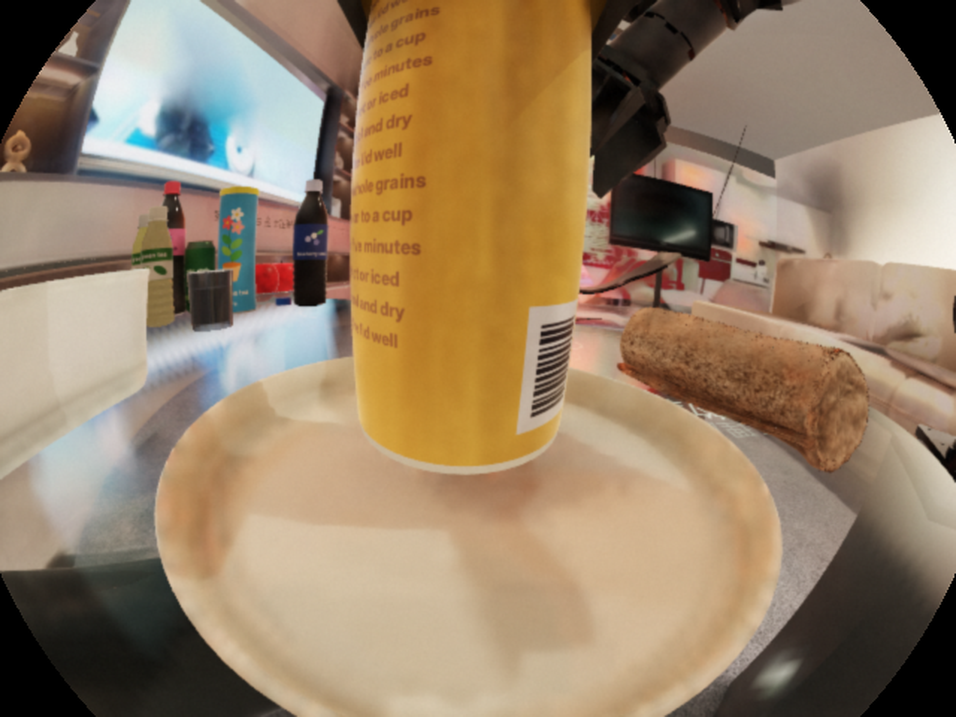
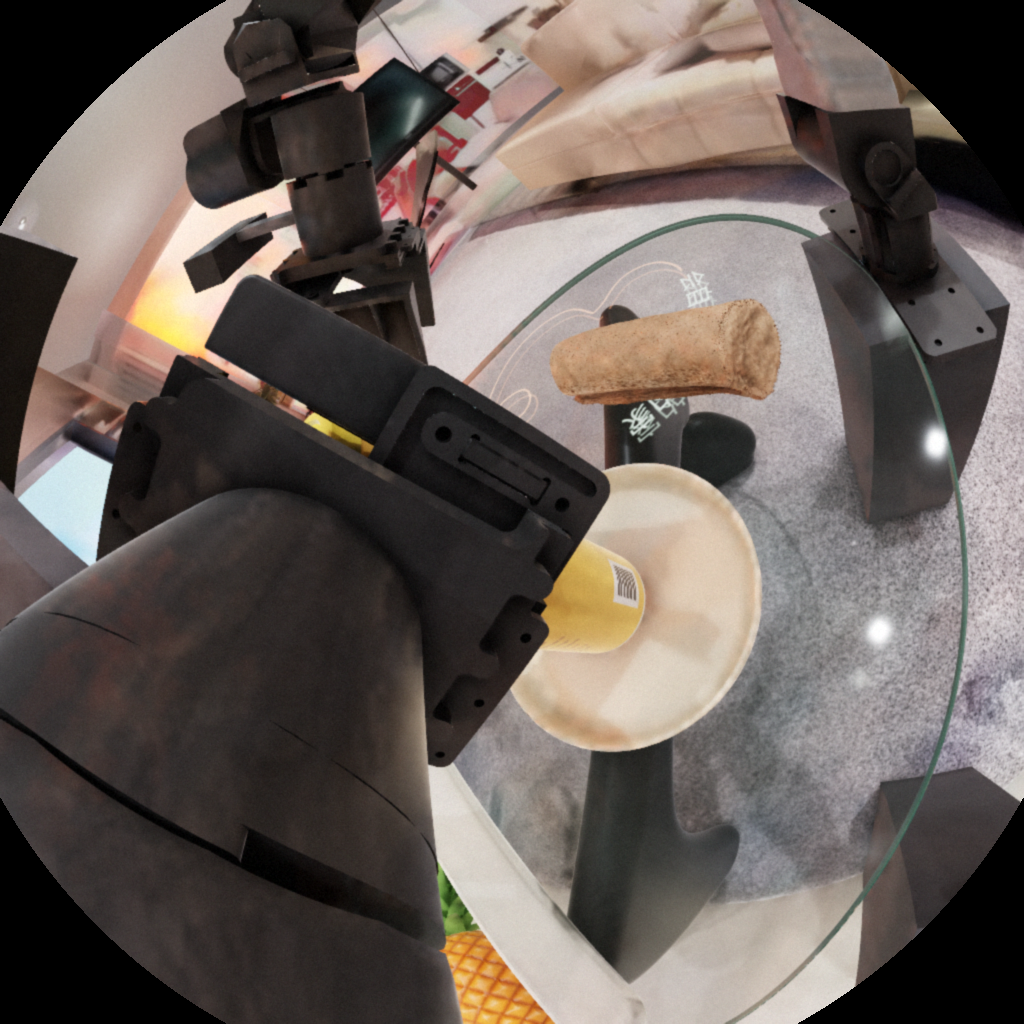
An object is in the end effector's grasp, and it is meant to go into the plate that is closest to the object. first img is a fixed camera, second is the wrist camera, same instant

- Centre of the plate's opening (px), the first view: (466, 424)
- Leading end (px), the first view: (459, 413)
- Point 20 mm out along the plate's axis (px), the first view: (469, 368)
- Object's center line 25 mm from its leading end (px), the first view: (462, 340)
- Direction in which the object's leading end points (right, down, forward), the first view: [-0.05, 0.94, 0.34]
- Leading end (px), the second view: (599, 602)
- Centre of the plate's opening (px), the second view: (604, 600)
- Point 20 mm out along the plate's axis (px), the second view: (587, 594)
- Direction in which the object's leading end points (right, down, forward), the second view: [0.66, 0.31, 0.69]
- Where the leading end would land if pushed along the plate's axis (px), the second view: (602, 603)
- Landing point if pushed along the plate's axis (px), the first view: (458, 425)
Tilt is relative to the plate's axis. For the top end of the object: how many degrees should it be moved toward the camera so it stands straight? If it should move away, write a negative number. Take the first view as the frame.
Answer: -5°
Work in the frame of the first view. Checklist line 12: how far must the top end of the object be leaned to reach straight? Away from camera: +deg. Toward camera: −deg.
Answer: 5°
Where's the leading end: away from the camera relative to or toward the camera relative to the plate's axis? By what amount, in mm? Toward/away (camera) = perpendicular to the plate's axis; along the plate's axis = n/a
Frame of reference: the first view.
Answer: Toward, 0.8 mm
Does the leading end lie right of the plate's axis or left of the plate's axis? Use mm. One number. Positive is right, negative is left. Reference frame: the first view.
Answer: -2.5
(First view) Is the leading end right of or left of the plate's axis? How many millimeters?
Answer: Left, 2.5 mm
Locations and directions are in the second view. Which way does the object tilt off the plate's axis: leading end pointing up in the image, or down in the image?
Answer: Up
